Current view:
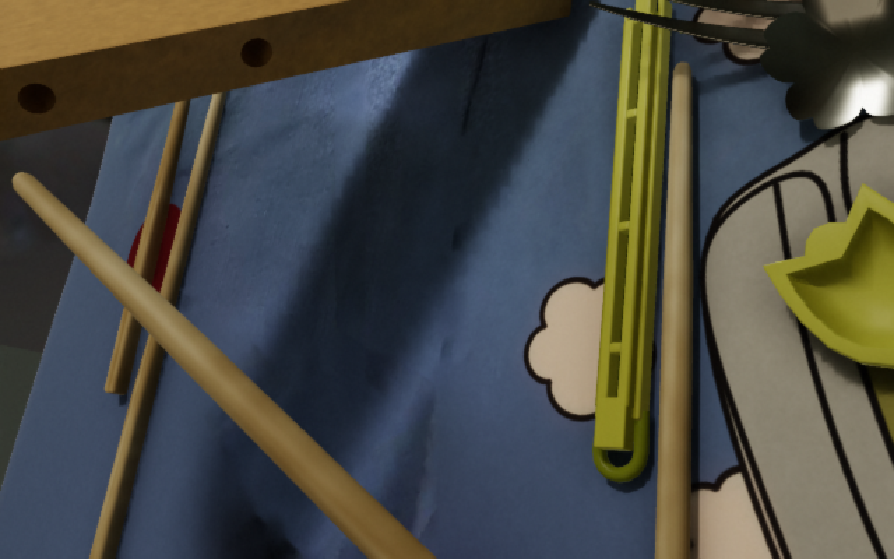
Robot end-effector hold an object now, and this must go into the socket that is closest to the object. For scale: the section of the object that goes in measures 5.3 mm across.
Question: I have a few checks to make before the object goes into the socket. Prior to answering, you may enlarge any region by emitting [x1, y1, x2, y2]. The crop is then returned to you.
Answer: [0, 10, 260, 270]
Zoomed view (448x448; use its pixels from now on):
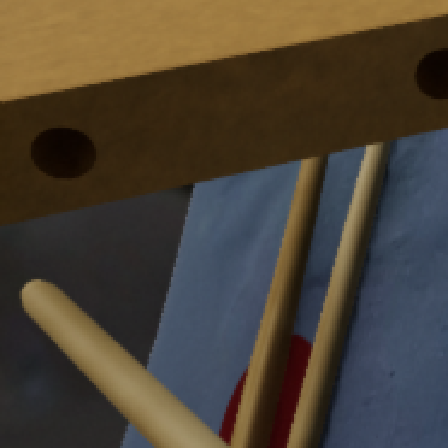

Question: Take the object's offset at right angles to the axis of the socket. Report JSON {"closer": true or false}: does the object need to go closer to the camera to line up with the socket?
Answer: {"closer": false}

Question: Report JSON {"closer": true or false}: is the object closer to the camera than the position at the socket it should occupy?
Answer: {"closer": true}

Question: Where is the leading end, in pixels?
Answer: (34,292)

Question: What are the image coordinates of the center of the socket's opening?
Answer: (63,153)

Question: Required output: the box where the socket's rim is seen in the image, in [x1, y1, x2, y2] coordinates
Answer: [30, 126, 96, 179]

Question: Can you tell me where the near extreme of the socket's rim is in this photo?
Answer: (60,126)

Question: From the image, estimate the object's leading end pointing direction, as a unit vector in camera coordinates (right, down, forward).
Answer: [-0.73, -0.57, 0.38]

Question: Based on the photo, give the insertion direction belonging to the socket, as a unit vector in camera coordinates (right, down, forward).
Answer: [-0.40, -0.66, 0.63]

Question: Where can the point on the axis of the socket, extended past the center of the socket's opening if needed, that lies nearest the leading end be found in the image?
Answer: (87,306)

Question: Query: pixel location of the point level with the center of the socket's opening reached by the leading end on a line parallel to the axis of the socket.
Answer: (16,137)

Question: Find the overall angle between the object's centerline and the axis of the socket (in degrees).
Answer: 24°
